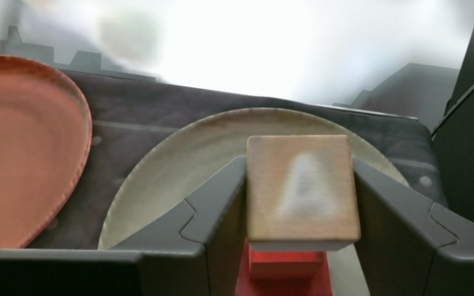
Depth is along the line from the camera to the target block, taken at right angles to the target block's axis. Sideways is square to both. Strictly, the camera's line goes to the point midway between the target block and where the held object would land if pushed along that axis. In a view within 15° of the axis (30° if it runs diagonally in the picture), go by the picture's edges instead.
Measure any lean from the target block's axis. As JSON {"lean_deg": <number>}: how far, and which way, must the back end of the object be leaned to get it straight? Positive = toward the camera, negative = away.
{"lean_deg": -13}

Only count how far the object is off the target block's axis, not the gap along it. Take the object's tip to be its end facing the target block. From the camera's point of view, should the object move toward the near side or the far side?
Toward the far side.

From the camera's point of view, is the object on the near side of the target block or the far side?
The near side.
